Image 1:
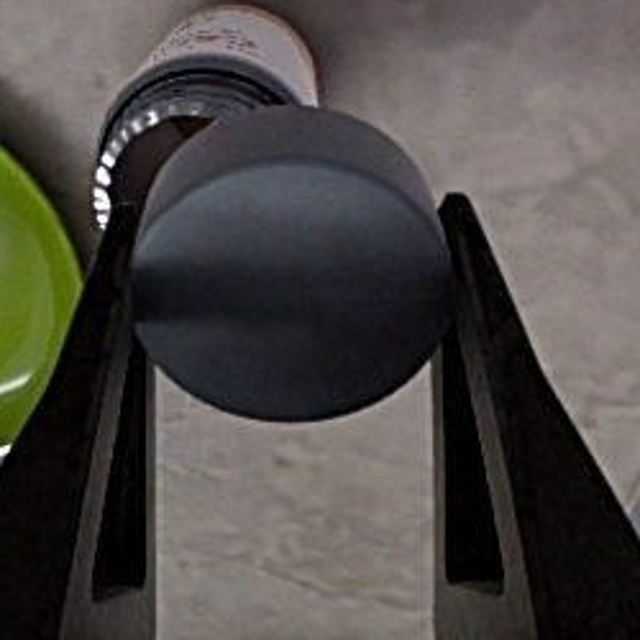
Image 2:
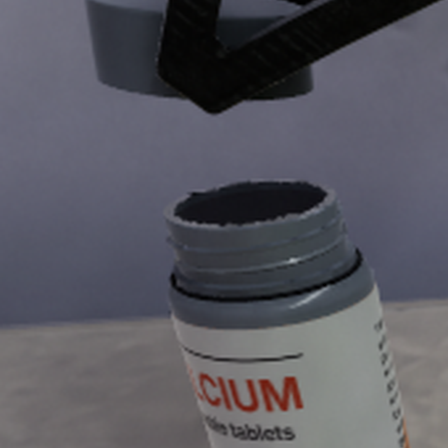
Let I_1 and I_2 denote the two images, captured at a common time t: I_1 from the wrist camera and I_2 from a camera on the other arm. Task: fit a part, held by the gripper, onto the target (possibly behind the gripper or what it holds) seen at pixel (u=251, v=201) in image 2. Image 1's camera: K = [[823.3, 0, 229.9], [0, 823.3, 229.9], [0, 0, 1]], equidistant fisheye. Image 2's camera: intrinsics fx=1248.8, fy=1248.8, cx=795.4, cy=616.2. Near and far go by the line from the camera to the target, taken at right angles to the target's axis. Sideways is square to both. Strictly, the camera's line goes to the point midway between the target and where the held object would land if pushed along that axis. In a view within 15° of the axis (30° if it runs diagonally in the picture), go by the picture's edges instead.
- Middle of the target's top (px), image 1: [196, 203]
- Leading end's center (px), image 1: [290, 242]
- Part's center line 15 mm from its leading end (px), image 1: [290, 295]
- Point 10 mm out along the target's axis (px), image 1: [189, 223]
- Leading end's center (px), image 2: [208, 81]
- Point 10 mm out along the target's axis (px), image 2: [240, 159]
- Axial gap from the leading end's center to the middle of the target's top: 25 mm
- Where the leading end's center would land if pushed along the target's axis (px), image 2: [235, 182]
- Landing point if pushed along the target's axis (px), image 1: [291, 190]
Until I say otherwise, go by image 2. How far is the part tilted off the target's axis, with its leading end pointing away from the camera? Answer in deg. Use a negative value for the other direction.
-1
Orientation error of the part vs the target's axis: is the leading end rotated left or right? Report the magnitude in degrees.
Left, 8 deg
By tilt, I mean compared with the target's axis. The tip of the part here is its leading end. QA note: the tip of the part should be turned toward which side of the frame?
Right
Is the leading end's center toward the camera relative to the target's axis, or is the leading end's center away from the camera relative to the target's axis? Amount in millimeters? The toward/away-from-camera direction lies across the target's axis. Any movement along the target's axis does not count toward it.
Away, 19 mm
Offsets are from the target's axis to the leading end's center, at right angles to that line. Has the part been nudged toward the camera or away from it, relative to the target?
Away from it
